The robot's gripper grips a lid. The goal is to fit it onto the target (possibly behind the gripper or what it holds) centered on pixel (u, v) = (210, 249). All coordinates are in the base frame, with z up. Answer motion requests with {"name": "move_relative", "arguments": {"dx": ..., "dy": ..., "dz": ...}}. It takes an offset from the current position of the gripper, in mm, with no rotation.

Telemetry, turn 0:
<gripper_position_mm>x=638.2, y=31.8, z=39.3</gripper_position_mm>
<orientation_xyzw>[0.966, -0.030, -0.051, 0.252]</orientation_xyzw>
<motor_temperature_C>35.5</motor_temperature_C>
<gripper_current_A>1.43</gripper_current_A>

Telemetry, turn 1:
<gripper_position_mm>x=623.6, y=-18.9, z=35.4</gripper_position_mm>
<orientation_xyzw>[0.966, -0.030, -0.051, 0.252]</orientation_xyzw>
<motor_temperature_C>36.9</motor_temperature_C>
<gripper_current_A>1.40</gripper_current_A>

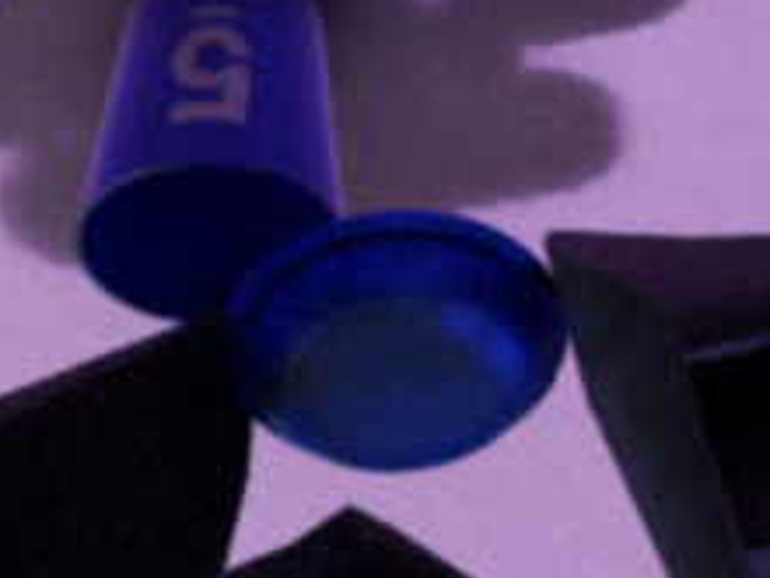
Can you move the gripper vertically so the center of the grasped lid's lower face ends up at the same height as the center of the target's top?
{"name": "move_relative", "arguments": {"dx": 0.0, "dy": 0.0, "dz": -6.1}}
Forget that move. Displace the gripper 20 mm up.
{"name": "move_relative", "arguments": {"dx": 0.0, "dy": 0.0, "dz": 20.0}}
